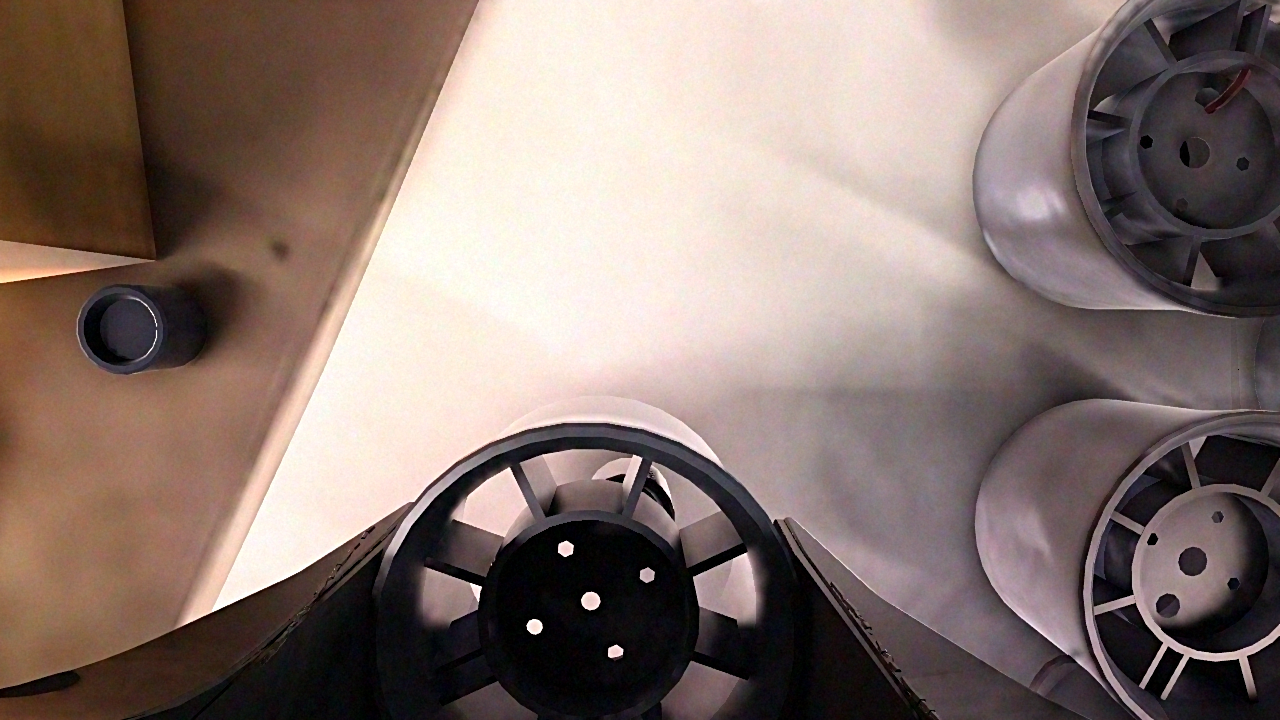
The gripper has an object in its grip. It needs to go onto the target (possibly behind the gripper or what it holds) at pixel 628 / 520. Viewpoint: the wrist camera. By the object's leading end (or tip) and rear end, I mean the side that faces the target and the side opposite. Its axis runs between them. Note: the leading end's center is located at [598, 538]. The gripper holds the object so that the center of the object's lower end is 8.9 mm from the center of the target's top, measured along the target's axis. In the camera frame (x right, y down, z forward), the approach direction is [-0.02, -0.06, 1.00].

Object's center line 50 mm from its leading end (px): [585, 642]
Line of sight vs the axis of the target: 13°
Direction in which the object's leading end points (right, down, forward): [-0.01, -0.08, 1.00]
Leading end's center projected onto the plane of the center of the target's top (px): [599, 526]
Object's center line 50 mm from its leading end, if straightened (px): [587, 636]
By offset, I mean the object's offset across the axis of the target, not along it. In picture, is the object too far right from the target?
No
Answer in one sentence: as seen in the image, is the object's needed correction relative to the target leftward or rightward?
Its needed correction is rightward.
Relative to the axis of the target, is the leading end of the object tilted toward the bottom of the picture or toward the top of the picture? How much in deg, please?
Up, 1°
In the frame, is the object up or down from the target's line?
It's down from the line in the frame.
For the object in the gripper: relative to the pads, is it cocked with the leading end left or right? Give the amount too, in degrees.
Left, 1°
